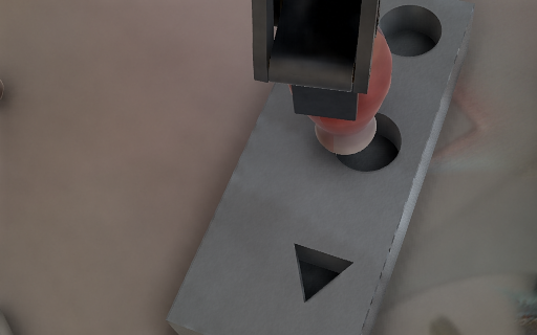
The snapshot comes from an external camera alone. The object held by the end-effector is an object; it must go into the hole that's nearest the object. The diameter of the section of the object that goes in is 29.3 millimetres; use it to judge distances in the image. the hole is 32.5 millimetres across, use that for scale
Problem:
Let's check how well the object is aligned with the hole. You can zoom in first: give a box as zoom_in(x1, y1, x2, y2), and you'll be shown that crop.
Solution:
zoom_in(250, 40, 460, 250)
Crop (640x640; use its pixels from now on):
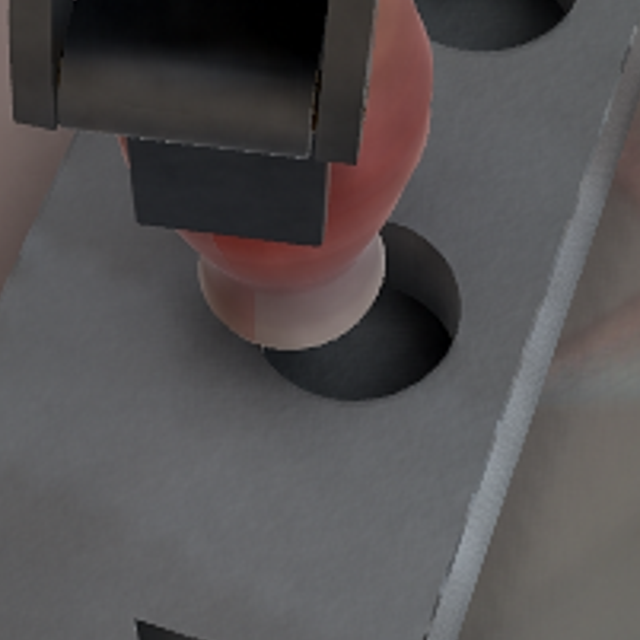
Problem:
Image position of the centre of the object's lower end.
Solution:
(292, 274)
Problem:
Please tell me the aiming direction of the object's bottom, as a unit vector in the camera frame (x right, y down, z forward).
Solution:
[0.15, 0.47, 0.87]
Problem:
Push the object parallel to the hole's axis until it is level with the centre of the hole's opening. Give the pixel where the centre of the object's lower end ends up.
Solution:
(295, 308)
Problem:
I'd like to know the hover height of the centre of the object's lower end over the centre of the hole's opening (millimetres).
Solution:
10.5
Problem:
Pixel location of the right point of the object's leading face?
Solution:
(382, 266)
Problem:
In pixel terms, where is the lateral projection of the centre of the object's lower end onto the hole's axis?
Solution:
(353, 272)
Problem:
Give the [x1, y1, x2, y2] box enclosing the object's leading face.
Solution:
[203, 199, 382, 352]
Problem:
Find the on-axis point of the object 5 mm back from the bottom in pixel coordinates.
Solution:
(290, 256)
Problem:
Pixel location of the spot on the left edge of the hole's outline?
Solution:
(249, 314)
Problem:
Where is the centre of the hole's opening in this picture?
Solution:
(355, 307)
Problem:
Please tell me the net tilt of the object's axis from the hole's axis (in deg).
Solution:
1
